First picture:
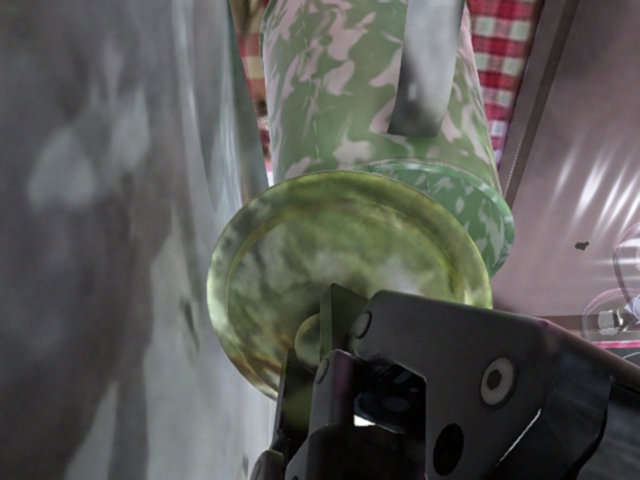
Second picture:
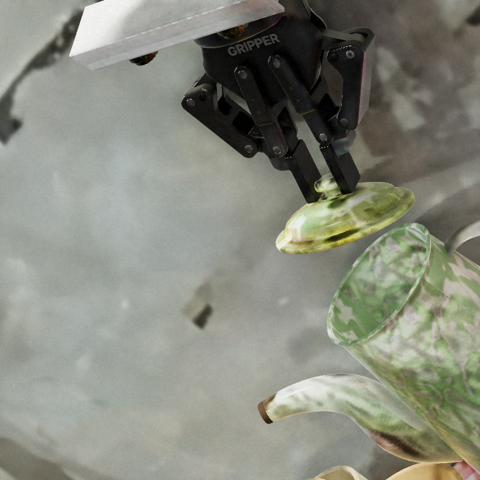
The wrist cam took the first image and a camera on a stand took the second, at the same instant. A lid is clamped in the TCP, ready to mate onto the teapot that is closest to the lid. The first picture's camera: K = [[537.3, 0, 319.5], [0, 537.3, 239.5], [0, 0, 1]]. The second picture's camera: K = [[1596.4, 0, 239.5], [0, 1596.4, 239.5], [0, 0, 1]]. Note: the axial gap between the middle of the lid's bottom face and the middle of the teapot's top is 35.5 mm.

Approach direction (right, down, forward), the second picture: [0.74, 0.57, 0.35]
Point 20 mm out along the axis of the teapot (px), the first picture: [398, 291]
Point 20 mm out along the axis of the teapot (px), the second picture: [354, 265]
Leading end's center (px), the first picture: [344, 304]
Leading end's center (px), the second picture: [345, 222]
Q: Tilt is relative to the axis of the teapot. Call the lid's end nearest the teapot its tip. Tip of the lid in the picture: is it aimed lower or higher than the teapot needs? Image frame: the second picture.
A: lower
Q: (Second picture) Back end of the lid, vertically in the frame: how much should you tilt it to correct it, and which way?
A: 30°, down
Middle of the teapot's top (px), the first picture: [392, 252]
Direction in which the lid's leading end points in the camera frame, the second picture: [0.35, 0.90, 0.25]
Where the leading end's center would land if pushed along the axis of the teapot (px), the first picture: [340, 230]
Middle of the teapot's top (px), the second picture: [377, 282]
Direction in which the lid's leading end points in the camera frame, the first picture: [0.16, -0.32, 0.93]
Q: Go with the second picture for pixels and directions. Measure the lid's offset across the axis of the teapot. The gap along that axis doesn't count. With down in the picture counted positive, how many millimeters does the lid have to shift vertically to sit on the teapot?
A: 18.0 mm
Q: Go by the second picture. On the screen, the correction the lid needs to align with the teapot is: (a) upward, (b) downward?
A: (b) downward
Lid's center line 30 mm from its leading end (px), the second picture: [330, 180]
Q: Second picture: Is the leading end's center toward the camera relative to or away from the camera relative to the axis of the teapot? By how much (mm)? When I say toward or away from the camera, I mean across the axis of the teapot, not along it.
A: Away, 18.7 mm
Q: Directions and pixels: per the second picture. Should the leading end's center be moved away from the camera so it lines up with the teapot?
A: No
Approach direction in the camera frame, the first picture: [-0.02, -0.74, 0.67]
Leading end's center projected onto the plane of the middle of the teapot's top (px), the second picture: [384, 253]
